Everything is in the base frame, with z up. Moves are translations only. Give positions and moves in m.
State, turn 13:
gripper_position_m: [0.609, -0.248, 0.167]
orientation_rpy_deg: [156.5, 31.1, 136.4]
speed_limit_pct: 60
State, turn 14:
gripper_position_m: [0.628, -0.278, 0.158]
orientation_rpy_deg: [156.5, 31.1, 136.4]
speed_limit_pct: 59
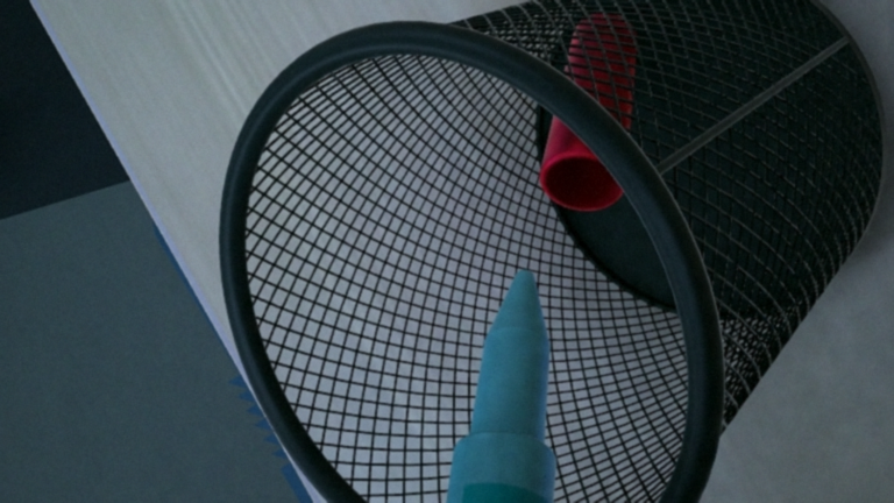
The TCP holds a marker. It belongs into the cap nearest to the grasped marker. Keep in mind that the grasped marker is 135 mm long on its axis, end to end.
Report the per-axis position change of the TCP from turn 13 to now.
[0.019, -0.030, -0.009]

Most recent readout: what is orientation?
[156.5, 31.1, 136.4]

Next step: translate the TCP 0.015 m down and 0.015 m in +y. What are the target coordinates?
[0.628, -0.263, 0.143]
